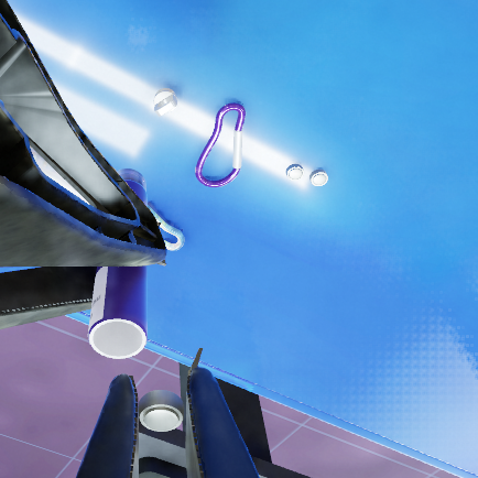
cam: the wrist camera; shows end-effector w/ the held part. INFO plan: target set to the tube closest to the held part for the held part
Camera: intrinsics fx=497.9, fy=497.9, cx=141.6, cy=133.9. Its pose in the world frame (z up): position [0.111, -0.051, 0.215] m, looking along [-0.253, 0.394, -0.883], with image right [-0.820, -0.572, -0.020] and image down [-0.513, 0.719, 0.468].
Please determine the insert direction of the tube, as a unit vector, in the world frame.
[0.00, 0.00, -1.00]
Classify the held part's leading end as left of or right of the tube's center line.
Right
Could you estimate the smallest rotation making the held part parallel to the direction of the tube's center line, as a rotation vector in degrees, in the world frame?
[0, -1, 0]
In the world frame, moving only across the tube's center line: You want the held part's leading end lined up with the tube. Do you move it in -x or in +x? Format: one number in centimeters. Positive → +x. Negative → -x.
0.93
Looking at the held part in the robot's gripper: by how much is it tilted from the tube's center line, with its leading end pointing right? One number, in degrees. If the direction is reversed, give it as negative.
0
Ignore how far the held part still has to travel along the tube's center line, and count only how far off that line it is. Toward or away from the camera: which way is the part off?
Away from the camera
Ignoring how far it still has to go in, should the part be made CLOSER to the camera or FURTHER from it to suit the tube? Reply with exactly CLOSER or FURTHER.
CLOSER
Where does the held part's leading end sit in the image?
(160, 403)
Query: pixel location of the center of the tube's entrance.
(117, 338)
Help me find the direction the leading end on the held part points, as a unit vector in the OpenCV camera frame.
[0.02, -0.46, 0.89]
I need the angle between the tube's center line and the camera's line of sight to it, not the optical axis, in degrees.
50 deg
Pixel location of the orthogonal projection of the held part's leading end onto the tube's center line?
(113, 392)
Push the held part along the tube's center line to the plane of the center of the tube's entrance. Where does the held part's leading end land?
(160, 349)
